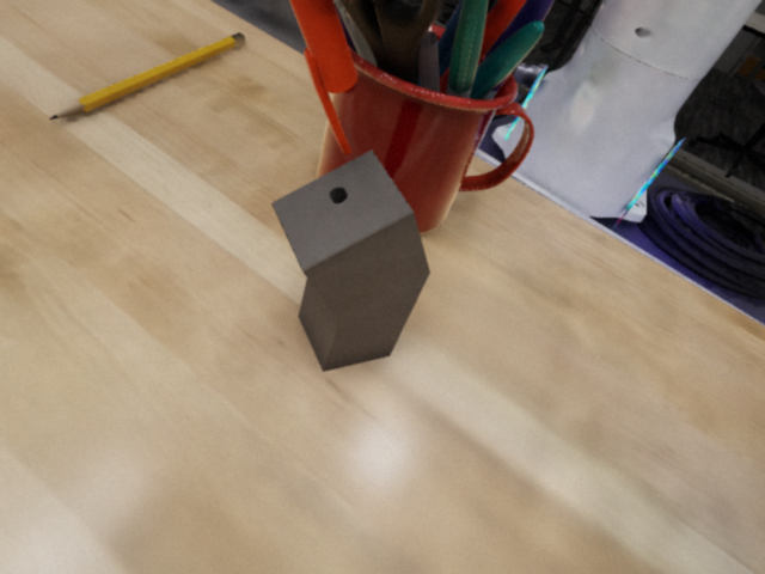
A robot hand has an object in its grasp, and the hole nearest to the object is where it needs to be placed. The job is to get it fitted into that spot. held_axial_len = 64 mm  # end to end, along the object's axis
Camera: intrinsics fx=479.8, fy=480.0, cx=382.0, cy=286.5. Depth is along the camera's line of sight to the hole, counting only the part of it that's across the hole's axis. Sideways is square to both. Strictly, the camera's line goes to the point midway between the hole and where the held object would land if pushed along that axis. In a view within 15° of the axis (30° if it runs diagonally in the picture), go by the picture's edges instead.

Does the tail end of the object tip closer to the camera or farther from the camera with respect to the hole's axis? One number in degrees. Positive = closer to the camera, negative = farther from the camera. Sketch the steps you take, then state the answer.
Leading end at [347, 153]
30 mm back along its center line: [312, 66]
If it were straight, that would be at [313, 67]
The difference has a component of 1.4 px farther from the camera
At about 2.57 px/mm, that's 1.4 / 2.57 = 0.5 mm
Its tail end leans asin(0.5 / 30) = 1° that way, so its leading end points closer to the camera
=> -1
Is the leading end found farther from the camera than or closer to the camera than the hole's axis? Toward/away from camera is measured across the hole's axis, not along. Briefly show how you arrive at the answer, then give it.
Leading end at [347, 153], hole at [338, 195]
Gap along the axis ≈ 6.6 mm
Pushed straight in, it lands at [353, 167]
Its miss has a component of 18.8 px farther from the camera
Scale that way ≈ 2.46 px/mm
Offset = 18.8 / 2.46 = 7.6 mm
=> farther
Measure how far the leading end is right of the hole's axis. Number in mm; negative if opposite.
7.5
